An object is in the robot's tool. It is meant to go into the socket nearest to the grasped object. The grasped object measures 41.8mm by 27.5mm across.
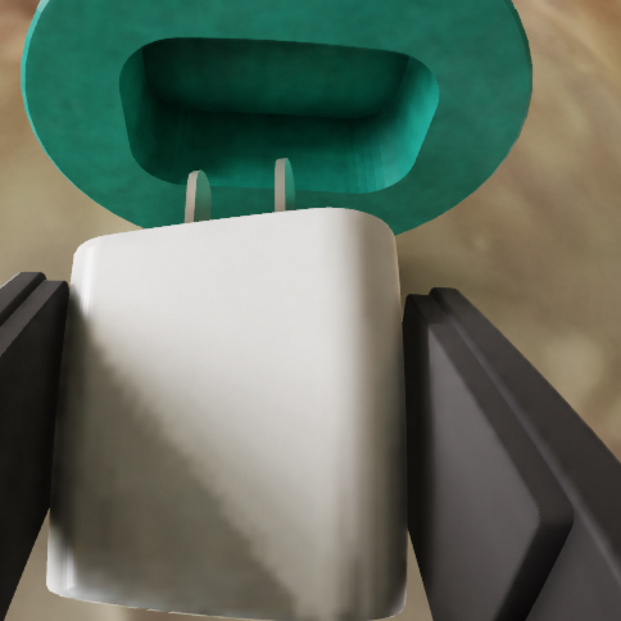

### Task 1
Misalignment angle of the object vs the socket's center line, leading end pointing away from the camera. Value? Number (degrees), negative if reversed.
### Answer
-6

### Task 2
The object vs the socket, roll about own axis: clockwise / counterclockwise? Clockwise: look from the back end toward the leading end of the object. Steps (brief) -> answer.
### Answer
Across its leading end, its midline runs from (196, 174) to (289, 161)
Matched to the socket, that would run from (193, 166) to (290, 169)
So it's rolled about 18° counterclockwise
Answer: Counterclockwise

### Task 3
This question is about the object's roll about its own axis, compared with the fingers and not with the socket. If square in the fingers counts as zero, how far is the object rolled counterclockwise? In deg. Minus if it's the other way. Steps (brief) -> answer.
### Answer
Across its leading end, its midline runs from (196, 174) to (289, 161)
Square in the fingers, that would run from (193, 167) to (290, 169)
So it's rolled about 17° counterclockwise
Answer: 17

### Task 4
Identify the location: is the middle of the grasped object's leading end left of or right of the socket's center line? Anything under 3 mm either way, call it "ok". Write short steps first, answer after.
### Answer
Leading end at (242, 167), socket at (277, 123)
Gap along the axis ≈ 9.3 mm
Pushed straight in, it lands at (243, 122)
Its miss has a component of 33.5 px left
Scale that way ≈ 6.51 px/mm
Offset = 33.5 / 6.51 = 5.1 mm
Answer: Left

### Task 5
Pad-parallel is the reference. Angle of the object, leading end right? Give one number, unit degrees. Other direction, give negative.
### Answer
-1

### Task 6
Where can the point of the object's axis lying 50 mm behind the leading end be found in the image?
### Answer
(231, 529)

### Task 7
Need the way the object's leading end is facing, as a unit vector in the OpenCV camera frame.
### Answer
[0.03, -0.96, 0.26]

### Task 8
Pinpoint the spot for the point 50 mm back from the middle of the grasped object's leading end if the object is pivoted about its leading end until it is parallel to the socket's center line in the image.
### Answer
(229, 528)

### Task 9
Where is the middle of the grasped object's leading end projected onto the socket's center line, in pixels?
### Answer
(277, 168)
